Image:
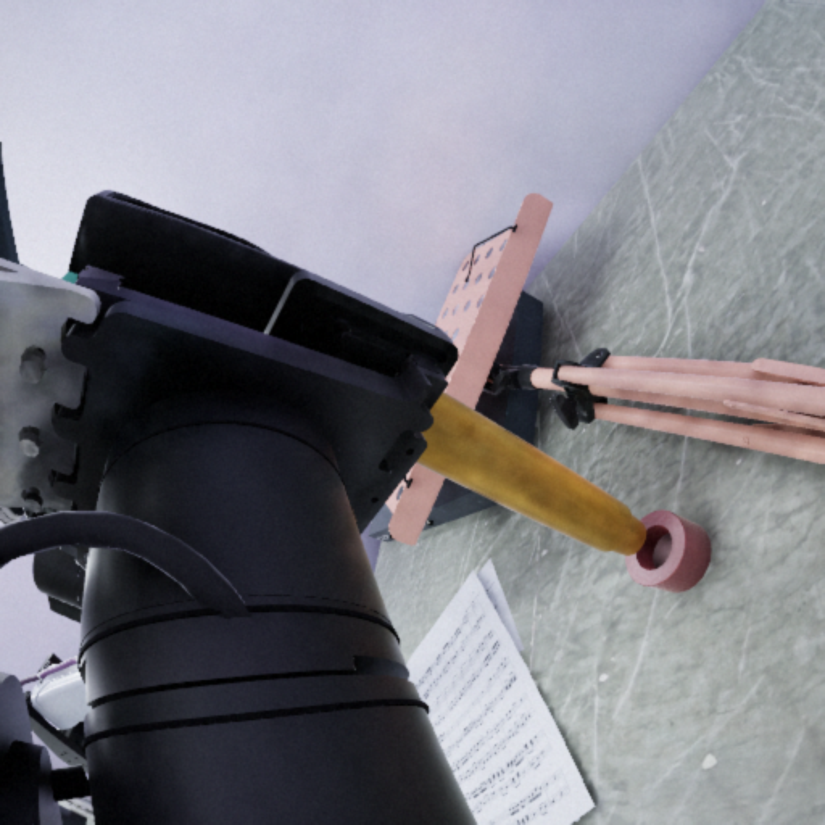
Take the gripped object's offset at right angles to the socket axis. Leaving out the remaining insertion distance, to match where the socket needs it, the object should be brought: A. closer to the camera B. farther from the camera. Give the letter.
A

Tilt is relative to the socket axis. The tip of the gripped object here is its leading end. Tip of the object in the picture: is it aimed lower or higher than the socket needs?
lower

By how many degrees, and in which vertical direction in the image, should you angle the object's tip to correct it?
6° up

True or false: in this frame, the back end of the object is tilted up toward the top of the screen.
True
